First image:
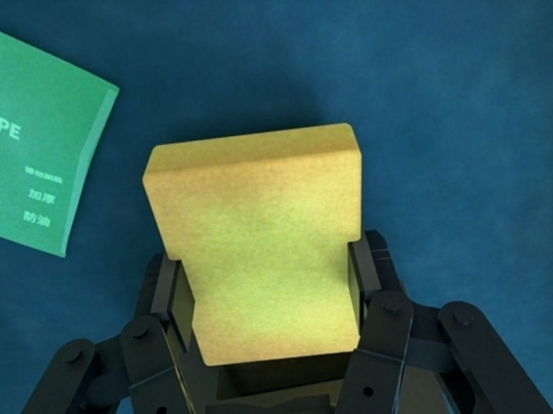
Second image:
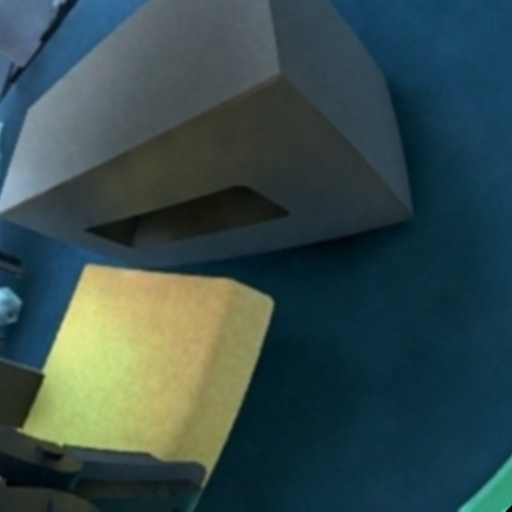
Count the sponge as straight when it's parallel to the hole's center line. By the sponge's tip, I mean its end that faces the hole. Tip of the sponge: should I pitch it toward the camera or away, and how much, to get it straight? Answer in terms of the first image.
Toward, 7°
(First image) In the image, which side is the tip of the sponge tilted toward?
Left
